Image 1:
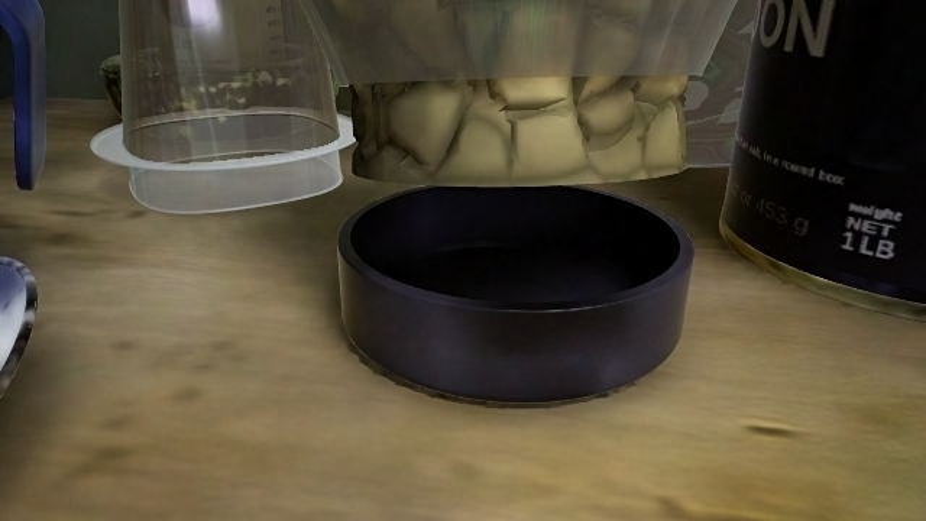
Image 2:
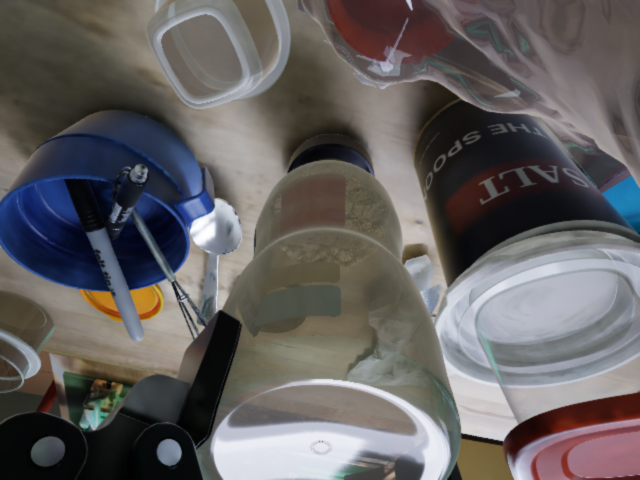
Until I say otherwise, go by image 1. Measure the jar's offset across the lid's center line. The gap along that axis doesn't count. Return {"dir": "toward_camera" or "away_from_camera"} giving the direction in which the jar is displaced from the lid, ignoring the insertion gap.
{"dir": "toward_camera"}
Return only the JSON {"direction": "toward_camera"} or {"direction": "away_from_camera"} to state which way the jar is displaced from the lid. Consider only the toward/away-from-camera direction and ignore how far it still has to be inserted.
{"direction": "toward_camera"}
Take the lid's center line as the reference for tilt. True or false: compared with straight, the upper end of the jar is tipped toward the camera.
False
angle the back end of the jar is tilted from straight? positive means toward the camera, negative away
-10°
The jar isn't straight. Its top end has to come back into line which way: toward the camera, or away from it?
toward
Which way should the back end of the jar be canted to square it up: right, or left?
It should be canted right.
